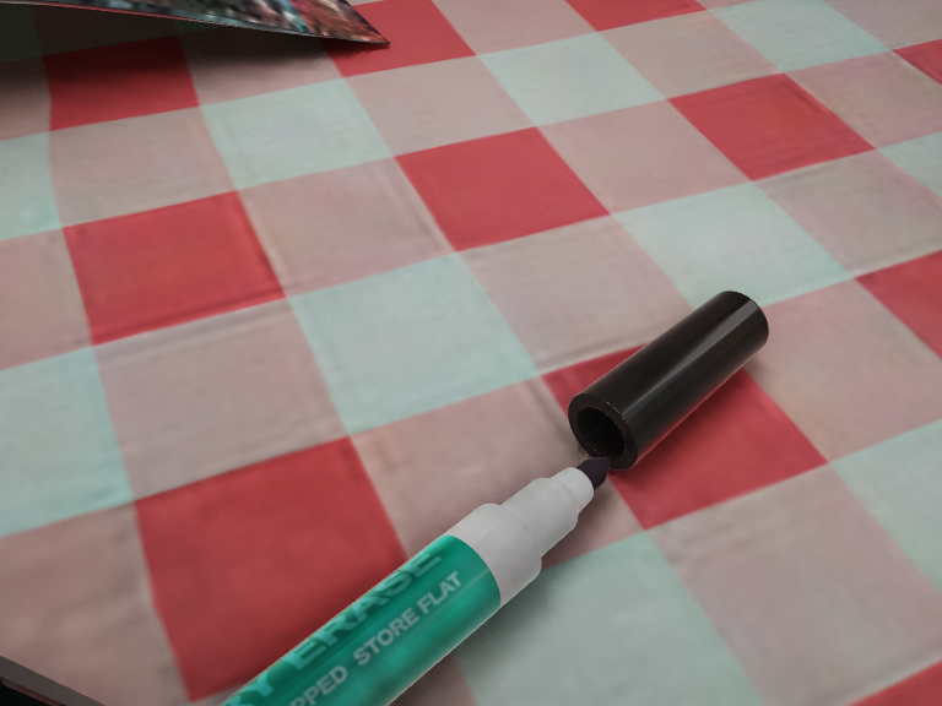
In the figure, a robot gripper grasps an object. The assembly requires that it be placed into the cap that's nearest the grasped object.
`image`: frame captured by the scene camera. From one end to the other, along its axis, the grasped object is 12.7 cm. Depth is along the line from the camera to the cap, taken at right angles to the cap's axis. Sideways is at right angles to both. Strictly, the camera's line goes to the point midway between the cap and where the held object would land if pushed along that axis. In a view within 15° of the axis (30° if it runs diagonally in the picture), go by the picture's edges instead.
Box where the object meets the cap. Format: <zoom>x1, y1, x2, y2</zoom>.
<zoom>510, 350, 720, 560</zoom>
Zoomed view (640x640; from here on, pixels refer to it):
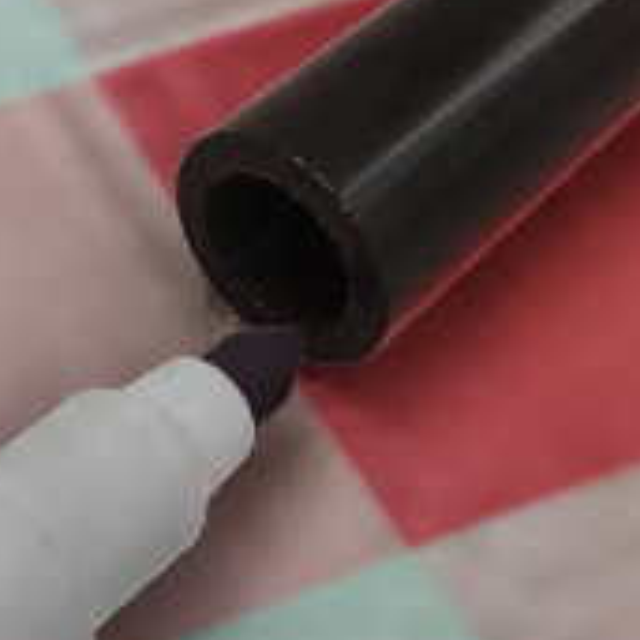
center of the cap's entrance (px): [275, 253]
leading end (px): [298, 334]
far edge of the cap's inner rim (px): [237, 285]
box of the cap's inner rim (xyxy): [205, 174, 348, 330]
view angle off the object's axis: 53°
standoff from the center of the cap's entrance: 2.6 mm
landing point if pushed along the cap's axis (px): [326, 311]
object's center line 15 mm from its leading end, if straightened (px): [127, 477]
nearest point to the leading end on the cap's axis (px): [247, 275]

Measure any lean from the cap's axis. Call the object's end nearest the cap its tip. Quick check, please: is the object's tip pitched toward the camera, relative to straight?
No

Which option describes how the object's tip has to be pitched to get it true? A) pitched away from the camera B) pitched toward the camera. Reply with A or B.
B
